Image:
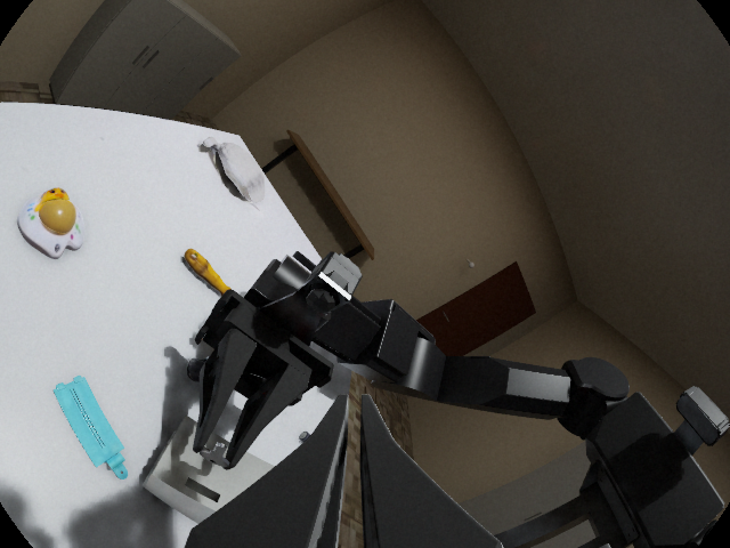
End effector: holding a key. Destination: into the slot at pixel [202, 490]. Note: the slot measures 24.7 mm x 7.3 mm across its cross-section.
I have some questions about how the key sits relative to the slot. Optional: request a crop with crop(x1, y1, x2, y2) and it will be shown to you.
crop(160, 418, 290, 548)
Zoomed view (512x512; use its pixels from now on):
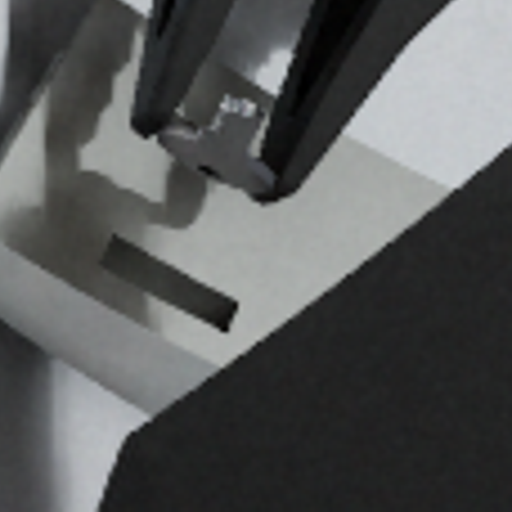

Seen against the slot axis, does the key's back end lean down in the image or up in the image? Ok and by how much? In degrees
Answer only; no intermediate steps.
down, 14°

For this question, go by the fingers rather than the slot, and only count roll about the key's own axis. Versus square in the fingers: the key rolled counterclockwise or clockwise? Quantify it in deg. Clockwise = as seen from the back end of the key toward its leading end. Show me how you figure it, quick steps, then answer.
Across its leading end, its midline runs from [178, 156] to [238, 186]
Square in the fingers, that would run from [178, 156] to [238, 187]
So it's rolled about 1° counterclockwise
=> counterclockwise, 1°

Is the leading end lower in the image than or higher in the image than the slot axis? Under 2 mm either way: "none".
higher
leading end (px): [208, 171]
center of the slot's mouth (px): [169, 284]
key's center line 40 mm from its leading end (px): [246, 112]
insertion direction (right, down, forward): [-0.62, 0.74, 0.25]
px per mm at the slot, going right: 5.9
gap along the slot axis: 29.1 mm
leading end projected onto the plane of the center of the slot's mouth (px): [161, 226]
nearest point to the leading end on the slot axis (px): [218, 236]
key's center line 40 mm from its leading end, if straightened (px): [297, 70]
